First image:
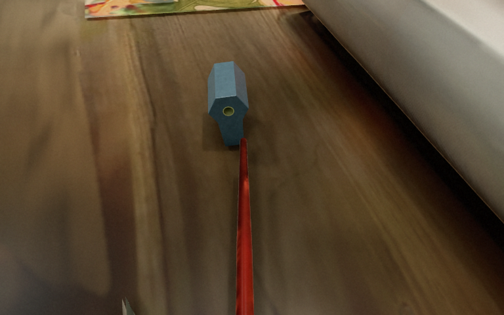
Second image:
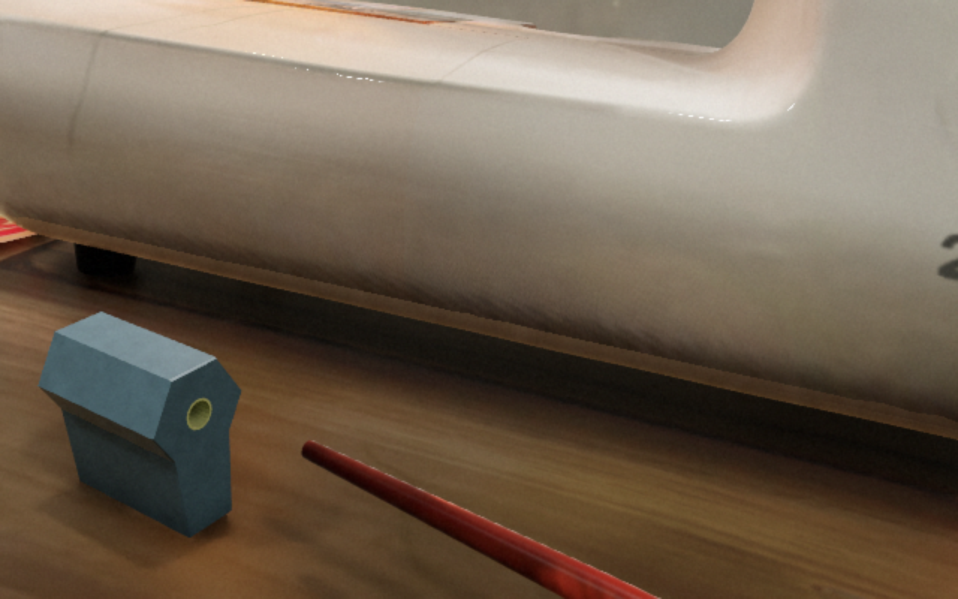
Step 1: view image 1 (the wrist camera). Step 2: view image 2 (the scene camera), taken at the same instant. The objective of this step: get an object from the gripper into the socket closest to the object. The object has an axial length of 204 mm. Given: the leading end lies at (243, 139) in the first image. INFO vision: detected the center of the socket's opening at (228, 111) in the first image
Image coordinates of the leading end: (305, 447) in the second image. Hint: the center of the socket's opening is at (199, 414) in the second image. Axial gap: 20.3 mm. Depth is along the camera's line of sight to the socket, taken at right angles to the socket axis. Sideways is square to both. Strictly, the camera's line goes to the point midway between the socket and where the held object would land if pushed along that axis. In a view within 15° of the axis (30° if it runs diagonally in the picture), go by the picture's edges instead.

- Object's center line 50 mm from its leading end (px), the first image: (242, 220)
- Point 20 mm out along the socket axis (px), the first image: (230, 136)
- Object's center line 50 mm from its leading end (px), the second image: (527, 560)
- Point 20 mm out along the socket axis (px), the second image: (278, 448)
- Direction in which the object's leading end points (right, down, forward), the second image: [-0.78, -0.28, 0.56]
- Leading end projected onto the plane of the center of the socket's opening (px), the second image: (225, 413)
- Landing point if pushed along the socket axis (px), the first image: (240, 114)

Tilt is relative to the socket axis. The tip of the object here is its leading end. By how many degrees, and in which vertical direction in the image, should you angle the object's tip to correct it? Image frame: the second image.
3° down

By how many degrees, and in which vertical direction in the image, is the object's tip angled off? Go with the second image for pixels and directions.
3° up

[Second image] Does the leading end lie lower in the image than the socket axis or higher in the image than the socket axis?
Higher

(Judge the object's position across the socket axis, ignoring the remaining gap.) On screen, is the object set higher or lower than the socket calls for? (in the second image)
higher

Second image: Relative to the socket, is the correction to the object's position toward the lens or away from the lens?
Toward the lens

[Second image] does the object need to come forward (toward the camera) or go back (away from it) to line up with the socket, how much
forward, 6.6 mm

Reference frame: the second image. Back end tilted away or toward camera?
toward

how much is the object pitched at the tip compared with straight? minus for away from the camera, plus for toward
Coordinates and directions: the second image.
-3°

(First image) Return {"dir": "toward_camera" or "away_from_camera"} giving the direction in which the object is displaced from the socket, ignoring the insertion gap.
{"dir": "away_from_camera"}
